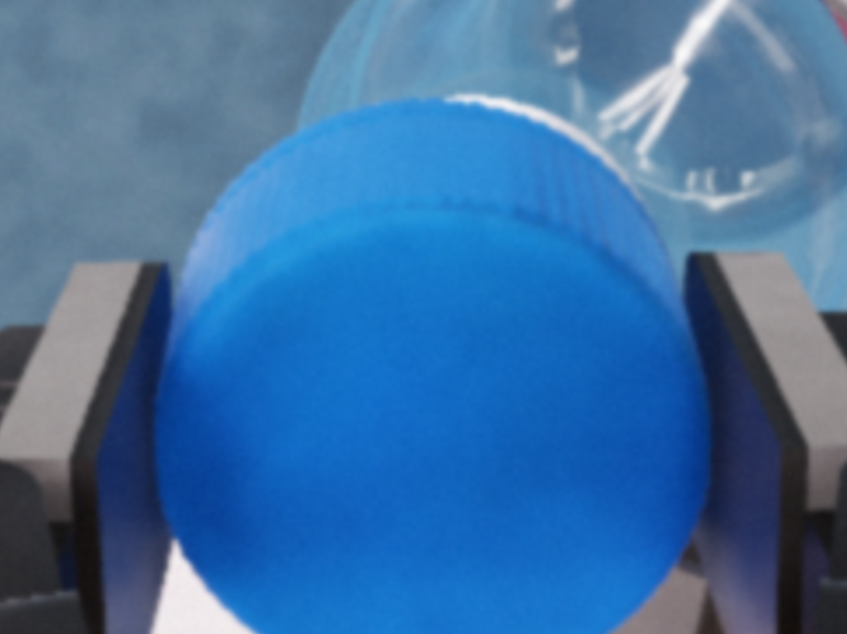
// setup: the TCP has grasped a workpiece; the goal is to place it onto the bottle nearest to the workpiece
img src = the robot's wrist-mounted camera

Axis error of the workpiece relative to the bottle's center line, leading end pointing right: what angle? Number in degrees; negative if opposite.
-14

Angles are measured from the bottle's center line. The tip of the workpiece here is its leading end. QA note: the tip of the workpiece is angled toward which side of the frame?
Left

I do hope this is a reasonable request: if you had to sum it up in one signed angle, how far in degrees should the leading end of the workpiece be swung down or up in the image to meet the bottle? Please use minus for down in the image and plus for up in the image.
-12°

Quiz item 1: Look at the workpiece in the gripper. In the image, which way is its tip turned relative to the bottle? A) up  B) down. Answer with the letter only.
A
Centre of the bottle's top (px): [477, 283]
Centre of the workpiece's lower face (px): [427, 332]
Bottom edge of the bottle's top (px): [476, 466]
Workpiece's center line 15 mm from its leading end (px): [431, 427]
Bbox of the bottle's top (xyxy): [298, 98, 666, 465]
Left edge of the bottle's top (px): [296, 270]
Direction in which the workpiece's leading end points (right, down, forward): [0.02, -0.33, 0.94]
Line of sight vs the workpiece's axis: 28°
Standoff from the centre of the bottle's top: 19 mm
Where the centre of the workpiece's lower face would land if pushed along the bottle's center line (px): [478, 276]
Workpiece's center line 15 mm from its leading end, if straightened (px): [378, 386]
